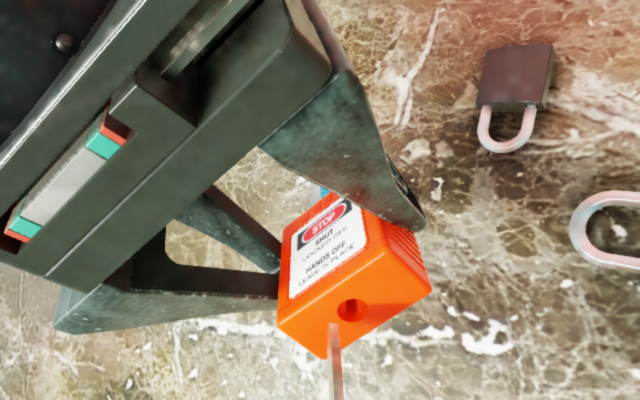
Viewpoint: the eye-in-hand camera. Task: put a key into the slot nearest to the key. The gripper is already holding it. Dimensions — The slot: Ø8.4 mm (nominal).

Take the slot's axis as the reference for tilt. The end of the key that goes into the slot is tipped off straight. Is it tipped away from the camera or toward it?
away

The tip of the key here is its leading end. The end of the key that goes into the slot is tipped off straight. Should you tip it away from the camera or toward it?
toward
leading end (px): [332, 326]
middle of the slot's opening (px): [352, 310]
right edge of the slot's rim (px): [369, 309]
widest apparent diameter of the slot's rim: 32 px
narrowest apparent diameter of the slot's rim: 23 px
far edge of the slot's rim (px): [353, 322]
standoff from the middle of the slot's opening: 5 mm
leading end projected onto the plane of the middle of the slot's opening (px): [331, 311]
